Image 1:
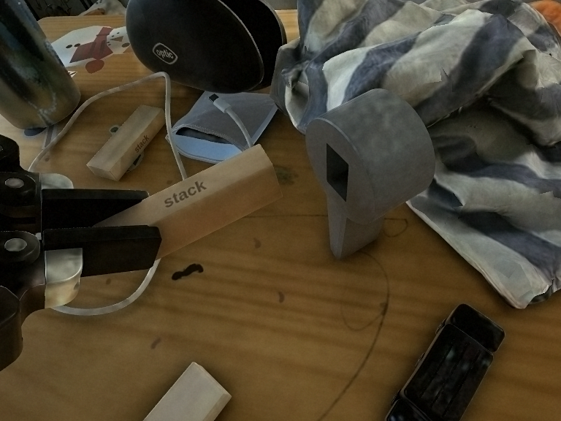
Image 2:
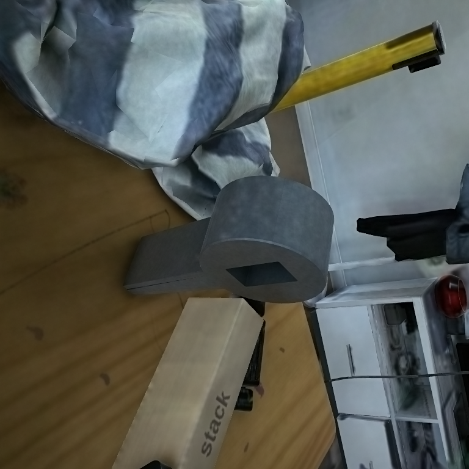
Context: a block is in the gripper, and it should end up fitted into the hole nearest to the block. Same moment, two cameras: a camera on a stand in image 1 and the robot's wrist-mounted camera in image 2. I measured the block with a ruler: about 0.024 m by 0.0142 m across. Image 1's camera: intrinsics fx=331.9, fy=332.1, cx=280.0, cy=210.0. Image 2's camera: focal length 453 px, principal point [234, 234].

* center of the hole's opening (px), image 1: [336, 173]
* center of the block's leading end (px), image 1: [272, 171]
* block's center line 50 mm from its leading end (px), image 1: [168, 222]
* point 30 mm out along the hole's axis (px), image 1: [276, 206]
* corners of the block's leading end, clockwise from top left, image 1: [259, 142], [273, 164], [283, 197], [271, 176]
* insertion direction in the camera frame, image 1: [0.86, -0.47, 0.20]
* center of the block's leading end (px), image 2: [225, 308]
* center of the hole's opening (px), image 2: [261, 275]
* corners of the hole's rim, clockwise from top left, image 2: [224, 269], [278, 261], [298, 281], [245, 286]
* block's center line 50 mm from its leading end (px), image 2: [165, 461]
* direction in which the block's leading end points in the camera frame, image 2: [0.33, -0.78, 0.53]
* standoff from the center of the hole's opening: 22.5 mm
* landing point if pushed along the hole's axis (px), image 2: [239, 252]
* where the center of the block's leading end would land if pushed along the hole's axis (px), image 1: [314, 148]
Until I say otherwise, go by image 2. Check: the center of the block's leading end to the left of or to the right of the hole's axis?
left
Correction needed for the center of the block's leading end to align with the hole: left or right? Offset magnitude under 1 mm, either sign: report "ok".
right
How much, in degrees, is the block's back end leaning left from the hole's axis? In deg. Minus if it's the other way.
+7
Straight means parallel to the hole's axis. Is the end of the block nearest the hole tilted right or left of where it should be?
right
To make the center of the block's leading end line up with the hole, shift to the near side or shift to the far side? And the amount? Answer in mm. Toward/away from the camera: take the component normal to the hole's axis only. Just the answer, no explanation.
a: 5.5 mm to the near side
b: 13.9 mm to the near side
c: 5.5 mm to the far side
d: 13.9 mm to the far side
d
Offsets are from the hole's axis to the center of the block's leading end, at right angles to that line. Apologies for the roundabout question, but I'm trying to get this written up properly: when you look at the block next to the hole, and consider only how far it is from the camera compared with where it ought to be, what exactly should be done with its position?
Move it farther from the camera
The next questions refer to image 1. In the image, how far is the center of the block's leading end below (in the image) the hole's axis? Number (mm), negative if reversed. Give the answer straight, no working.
-14.3
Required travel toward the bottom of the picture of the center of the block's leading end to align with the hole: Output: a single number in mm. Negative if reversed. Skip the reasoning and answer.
+14.3
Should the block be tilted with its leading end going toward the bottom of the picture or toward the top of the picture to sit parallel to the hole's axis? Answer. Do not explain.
up
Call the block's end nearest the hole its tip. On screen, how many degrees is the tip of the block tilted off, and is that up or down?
2°, down
